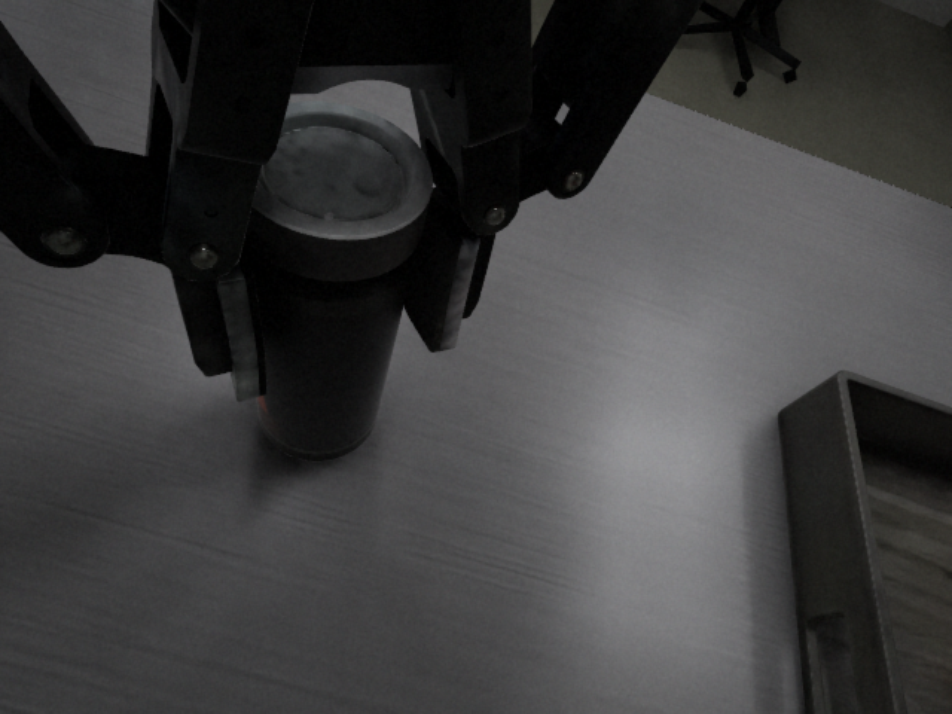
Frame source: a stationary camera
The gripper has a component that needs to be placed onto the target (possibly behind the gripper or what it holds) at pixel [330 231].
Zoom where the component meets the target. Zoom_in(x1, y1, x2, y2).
zoom_in(140, 100, 470, 430)
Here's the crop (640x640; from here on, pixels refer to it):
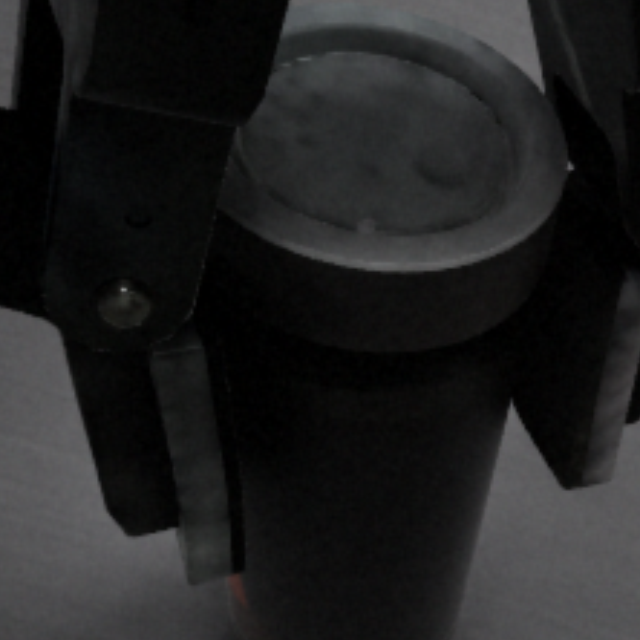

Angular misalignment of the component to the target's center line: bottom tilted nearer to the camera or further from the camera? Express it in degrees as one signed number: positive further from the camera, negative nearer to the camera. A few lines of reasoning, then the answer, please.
Bottom at [372, 214]
10 mm back along its center line: [377, 145]
If it were straight, that would be at [377, 146]
The difference has a component of 1.3 px further from the camera
At about 6.47 px/mm, that's 1.3 / 6.47 = 0.2 mm
Its back end leans asin(0.2 / 10) = 1° that way, so its bottom points nearer to the camera
=> -1

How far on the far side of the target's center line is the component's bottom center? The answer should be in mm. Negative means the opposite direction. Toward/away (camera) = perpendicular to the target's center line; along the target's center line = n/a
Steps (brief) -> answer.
Bottom at [372, 214], target at [369, 255]
Gap along the axis ≈ 6.4 mm
Pushed straight on, it lands at [370, 254]
Its miss has a component of 1.7 px further from the camera
Scale that way ≈ 6.26 px/mm
Offset = 1.7 / 6.26 = 0.3 mm
=> 0.3

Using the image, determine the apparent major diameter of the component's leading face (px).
369 px

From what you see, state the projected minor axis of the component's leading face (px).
250 px

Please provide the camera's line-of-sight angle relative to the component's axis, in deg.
46°

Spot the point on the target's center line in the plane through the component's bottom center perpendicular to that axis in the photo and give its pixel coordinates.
[371, 216]
